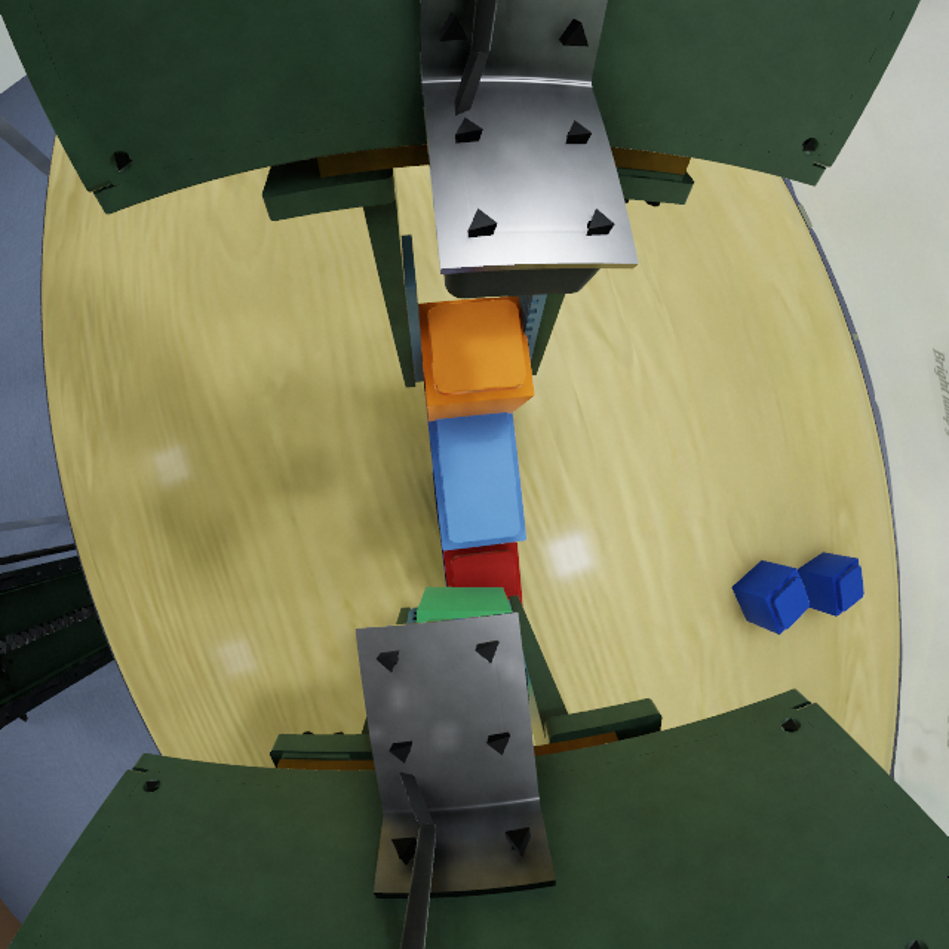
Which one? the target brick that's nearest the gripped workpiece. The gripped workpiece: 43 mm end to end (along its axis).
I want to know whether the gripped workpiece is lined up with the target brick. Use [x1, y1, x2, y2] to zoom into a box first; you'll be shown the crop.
[330, 500, 570, 740]
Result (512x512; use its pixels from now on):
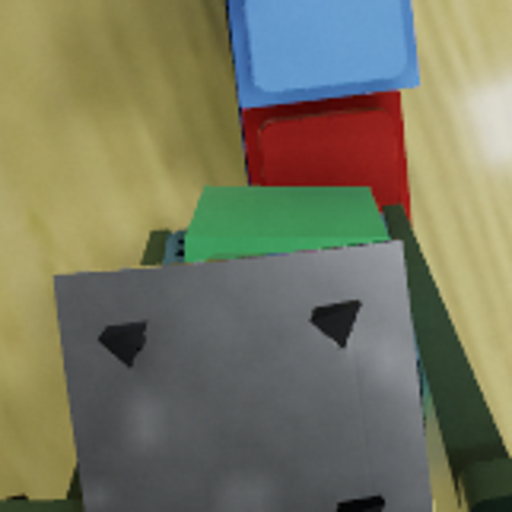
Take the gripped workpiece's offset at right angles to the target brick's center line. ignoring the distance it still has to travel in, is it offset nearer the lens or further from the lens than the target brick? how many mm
further from the lens, 11.7 mm
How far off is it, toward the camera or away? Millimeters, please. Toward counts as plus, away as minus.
-11.7 mm
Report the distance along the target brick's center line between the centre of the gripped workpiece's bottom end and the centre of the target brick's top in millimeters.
Unclear from nearly end-on: roughly 0 to 13 mm. A look from the side would help.
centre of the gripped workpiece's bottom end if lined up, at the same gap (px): (334, 186)
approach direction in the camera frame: [-0.10, 0.01, 1.00]
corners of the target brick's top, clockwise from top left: (256, 123), (393, 107), (405, 238), (271, 255)
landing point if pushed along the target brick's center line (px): (284, 259)
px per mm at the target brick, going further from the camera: 4.9
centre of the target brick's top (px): (332, 182)
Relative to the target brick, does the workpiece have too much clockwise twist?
Yes.
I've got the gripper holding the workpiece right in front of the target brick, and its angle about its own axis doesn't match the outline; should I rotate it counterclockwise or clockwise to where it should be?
Rotate it 6° counterclockwise.
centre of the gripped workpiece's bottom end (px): (286, 264)
